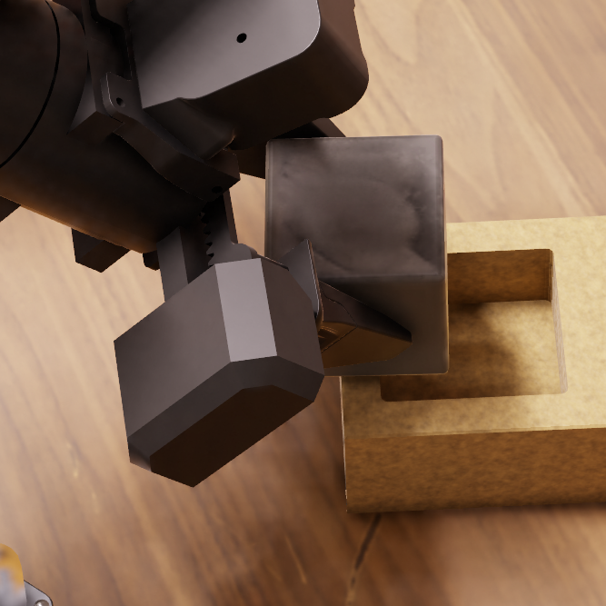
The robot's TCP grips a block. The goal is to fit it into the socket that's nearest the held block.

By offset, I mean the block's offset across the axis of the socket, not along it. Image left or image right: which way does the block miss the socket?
Image left
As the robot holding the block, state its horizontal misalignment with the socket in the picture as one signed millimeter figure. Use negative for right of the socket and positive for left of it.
+33.3 mm
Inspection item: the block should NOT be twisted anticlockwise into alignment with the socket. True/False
False
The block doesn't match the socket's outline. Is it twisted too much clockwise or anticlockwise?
clockwise
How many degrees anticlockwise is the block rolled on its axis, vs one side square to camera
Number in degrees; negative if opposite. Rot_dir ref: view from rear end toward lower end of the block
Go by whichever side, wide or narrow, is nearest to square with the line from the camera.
-3.6
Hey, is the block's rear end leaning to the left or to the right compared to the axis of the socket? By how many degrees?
1.5° left
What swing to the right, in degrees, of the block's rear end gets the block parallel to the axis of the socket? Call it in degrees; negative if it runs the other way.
1.5
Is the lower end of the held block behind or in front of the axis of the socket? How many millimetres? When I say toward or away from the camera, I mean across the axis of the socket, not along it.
3.0 mm behind
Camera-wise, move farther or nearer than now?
Nearer
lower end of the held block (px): (361, 305)
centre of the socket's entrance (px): (468, 323)
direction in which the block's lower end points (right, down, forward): [0.07, 0.58, 0.81]
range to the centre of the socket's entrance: 112.9 cm
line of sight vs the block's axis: 34.0°
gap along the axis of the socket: 5.6 mm
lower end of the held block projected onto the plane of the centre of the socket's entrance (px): (361, 316)
